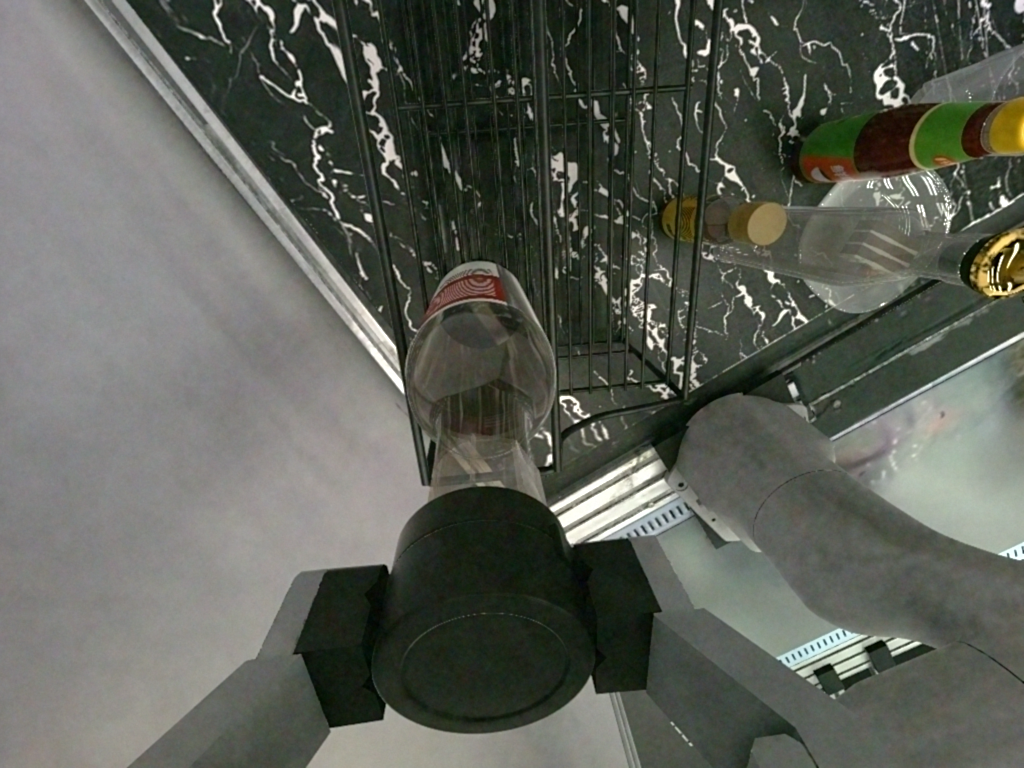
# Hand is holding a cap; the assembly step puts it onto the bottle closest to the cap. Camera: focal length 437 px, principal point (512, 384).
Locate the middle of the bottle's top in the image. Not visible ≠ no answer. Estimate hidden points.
(485, 532)
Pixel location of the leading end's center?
(482, 552)
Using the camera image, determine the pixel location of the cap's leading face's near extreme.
(481, 484)
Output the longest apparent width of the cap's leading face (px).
170
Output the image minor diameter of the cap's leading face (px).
126
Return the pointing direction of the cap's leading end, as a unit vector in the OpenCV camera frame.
[-0.08, -0.42, 0.90]
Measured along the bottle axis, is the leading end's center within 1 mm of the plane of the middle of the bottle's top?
no
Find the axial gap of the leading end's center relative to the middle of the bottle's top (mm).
10.8
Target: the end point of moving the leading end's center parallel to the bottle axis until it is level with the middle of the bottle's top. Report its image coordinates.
(482, 516)
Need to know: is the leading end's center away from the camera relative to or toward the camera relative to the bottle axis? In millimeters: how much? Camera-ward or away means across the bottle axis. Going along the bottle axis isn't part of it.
4.5 mm toward
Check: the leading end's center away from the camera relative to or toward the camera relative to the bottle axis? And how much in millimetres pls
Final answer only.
4.5 mm toward
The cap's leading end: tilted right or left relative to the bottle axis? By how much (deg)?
0 degrees
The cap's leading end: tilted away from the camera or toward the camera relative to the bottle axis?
toward
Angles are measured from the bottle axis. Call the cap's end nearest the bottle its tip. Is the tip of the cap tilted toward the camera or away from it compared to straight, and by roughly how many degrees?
Toward the camera, 2°
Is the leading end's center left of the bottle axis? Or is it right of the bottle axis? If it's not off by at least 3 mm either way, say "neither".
neither
